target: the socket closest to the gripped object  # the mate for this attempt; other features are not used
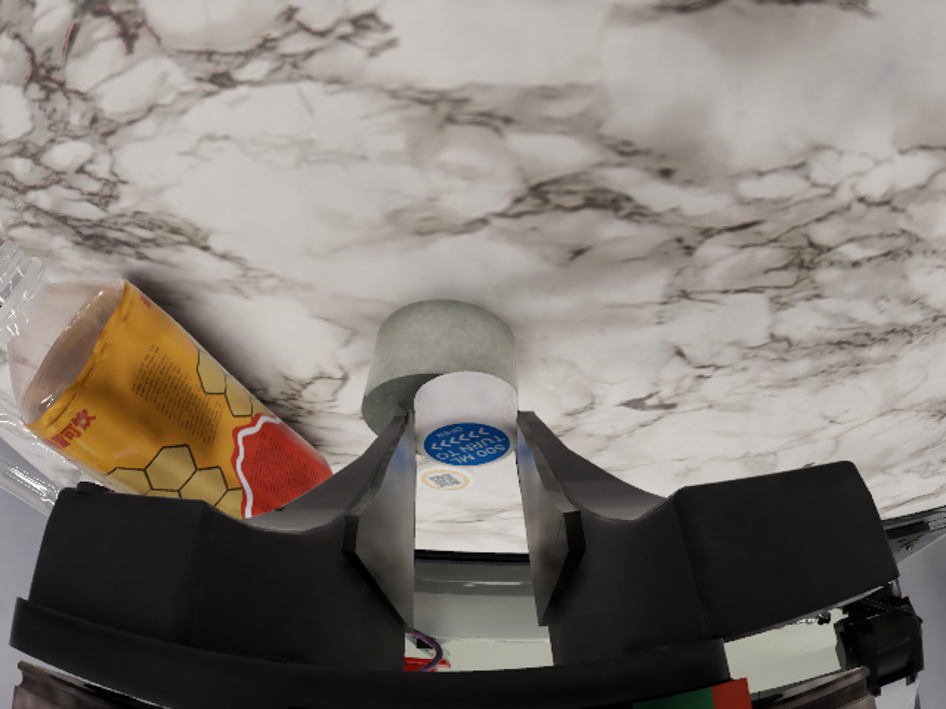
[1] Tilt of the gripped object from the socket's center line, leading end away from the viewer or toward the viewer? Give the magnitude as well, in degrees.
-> 1° away

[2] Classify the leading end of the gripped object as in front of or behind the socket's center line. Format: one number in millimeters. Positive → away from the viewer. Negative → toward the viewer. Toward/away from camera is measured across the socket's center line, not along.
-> -15.2

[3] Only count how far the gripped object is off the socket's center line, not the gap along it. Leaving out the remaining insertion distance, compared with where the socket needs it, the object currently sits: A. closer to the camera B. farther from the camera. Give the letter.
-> A
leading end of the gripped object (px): (465, 403)
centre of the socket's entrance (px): (439, 421)
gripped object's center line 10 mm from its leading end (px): (466, 431)
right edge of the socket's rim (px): (487, 425)
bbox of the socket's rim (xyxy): [391, 393, 488, 445]
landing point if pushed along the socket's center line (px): (466, 397)
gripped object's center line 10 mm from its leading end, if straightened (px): (464, 431)
